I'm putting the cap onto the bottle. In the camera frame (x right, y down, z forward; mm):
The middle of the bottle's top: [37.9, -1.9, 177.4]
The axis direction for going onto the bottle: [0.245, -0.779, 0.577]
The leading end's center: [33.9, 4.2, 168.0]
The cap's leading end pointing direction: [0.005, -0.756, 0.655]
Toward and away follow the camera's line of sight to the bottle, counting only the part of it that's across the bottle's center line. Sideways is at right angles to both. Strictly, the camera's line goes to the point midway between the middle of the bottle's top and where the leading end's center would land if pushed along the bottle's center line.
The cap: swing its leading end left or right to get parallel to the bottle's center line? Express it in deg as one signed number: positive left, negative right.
-14
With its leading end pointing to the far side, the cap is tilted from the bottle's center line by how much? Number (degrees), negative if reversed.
4
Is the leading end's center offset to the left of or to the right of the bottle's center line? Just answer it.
Left
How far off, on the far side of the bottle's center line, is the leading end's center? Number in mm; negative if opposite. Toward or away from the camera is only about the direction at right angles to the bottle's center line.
-4.0
